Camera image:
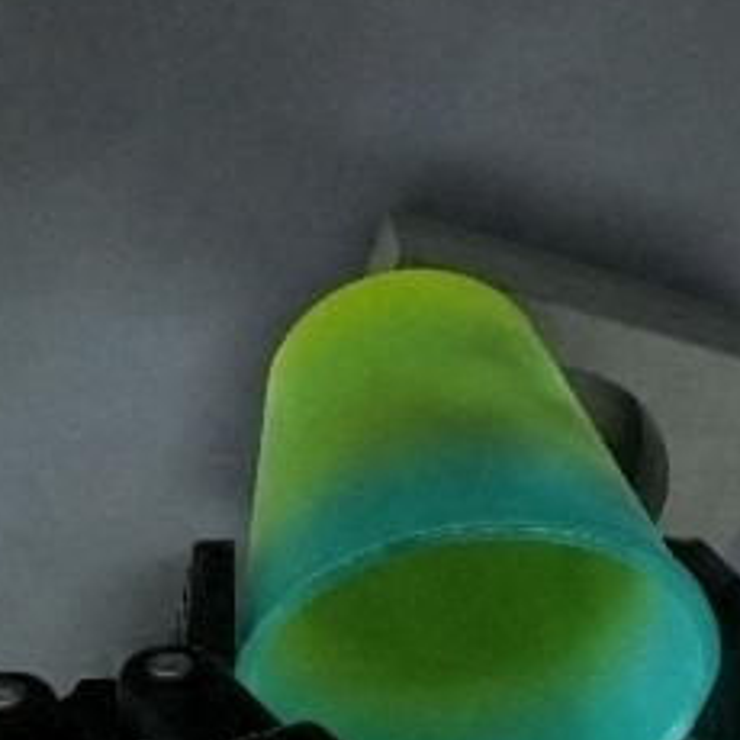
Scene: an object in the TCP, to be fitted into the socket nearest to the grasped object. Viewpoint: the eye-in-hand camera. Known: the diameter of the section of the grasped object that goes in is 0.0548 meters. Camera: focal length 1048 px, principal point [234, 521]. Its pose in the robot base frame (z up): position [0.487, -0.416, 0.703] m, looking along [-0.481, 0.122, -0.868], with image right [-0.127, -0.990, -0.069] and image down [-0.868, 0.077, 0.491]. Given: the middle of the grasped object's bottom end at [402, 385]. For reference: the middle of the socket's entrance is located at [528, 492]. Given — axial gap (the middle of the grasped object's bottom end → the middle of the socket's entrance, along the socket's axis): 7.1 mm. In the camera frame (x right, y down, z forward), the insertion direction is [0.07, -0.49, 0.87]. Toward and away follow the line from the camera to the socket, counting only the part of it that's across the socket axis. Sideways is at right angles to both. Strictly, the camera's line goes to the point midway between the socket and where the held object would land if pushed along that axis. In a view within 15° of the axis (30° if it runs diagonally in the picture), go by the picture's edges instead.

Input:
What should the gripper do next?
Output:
Swing the object's tail end 13° toward the camera, pivoting on its leading end. Move the object 17.5 mm right and 33.9 mm away from the camera. Then slide it straight in.
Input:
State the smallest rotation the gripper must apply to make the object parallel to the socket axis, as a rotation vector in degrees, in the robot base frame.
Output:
[-2, 13, 0]
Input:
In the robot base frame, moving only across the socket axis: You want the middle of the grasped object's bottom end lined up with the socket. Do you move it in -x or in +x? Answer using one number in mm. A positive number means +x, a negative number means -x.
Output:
-29.0
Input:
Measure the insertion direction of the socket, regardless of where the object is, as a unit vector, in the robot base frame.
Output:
[0.00, 0.00, -1.00]
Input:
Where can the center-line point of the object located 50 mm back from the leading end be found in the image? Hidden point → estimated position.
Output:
[441, 572]
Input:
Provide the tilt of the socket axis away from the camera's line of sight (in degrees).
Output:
30°
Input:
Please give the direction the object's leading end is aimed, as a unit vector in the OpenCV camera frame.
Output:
[0.00, -0.67, 0.74]
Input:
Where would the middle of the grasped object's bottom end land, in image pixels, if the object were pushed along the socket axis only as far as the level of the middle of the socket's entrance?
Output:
[400, 372]
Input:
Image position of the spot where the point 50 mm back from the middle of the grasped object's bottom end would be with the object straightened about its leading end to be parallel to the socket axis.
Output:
[426, 513]
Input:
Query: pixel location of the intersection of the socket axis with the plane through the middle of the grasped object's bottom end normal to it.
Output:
[535, 508]
